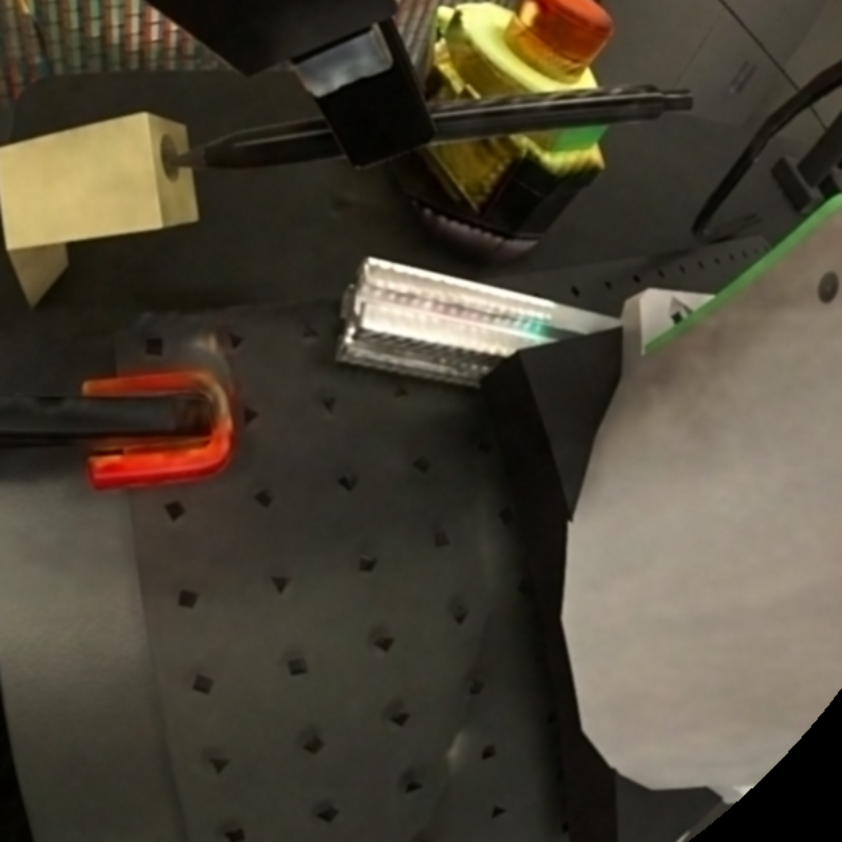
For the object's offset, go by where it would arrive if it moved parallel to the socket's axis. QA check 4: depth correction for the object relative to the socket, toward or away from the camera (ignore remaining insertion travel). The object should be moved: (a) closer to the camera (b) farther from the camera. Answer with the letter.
b

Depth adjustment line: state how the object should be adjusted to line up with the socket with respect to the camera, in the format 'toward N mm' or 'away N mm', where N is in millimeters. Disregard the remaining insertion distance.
away 5.5 mm

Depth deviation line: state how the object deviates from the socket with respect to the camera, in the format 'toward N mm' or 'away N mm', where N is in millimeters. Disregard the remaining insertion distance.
toward 5.5 mm

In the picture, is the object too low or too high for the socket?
It's too low in the picture.

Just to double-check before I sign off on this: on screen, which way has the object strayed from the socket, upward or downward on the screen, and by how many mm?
Downward, 1.3 mm
